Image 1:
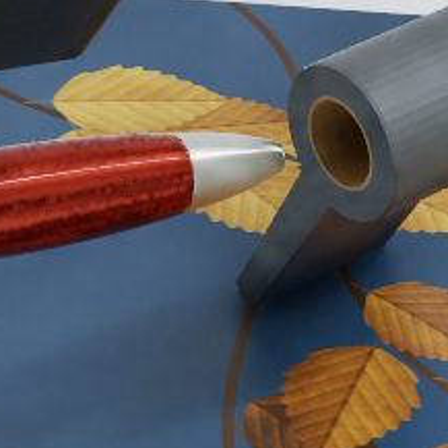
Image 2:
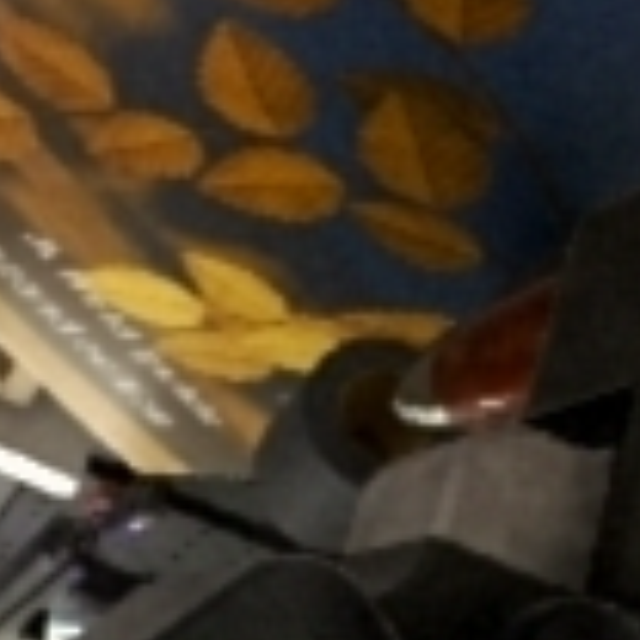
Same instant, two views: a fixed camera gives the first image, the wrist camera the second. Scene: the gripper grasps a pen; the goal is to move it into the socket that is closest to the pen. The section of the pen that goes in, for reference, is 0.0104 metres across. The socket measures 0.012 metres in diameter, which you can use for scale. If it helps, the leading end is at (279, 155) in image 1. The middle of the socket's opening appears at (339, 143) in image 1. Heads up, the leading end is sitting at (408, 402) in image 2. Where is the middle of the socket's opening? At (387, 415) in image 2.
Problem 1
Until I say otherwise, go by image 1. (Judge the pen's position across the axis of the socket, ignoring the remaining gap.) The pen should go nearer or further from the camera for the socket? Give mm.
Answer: Further, 2.0 mm.

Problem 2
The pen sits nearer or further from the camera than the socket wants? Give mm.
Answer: Nearer, 2.0 mm.

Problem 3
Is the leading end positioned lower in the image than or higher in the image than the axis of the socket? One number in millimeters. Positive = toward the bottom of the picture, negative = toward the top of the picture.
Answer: -1.7

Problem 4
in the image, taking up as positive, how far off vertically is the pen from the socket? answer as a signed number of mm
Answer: +1.7 mm

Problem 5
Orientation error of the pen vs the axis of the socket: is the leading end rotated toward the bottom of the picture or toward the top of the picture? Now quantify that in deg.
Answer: 12 degrees down

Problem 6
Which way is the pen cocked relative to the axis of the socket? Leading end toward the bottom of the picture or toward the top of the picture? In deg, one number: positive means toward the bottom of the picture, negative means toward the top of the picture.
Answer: 12

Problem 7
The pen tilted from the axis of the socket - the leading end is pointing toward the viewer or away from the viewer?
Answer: Toward

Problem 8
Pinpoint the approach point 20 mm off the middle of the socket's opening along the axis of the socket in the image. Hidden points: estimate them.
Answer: (217, 197)

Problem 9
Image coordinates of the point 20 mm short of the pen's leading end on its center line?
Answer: (141, 179)

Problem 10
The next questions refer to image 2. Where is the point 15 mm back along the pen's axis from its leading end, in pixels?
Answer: (467, 380)

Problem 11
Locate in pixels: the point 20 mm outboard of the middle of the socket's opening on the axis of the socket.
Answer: (444, 354)

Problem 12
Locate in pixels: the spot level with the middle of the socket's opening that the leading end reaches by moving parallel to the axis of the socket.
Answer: (379, 432)

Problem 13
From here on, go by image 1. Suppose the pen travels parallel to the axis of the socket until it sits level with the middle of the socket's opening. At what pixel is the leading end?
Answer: (342, 128)
